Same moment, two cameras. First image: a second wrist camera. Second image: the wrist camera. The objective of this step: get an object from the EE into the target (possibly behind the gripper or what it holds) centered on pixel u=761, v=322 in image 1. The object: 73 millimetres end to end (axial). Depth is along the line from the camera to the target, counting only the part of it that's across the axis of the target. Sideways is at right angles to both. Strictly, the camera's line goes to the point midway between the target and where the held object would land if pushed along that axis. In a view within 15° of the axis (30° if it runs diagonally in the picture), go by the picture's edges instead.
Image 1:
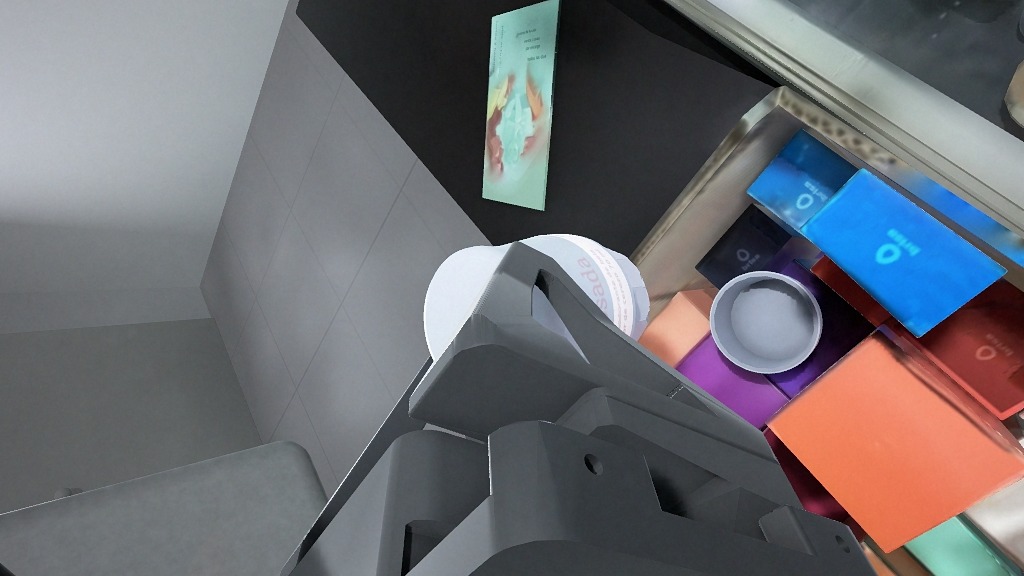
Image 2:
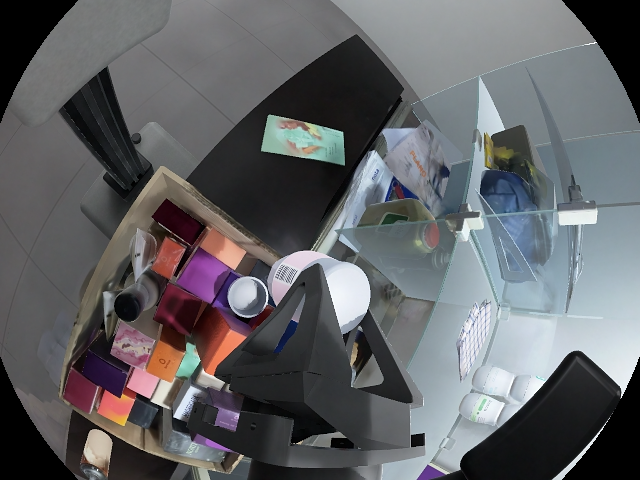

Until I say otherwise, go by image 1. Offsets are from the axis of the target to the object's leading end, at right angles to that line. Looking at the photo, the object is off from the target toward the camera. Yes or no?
No
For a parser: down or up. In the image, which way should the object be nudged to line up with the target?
down
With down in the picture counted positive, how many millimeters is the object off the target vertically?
-23.0 mm
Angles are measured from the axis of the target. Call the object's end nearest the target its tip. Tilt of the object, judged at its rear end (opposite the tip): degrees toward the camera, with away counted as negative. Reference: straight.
2°
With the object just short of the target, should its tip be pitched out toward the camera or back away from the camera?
Out toward the camera
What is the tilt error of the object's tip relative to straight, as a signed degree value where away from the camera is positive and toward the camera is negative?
+2°
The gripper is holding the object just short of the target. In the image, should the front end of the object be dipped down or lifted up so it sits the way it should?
down
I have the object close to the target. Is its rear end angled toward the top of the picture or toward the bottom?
Bottom
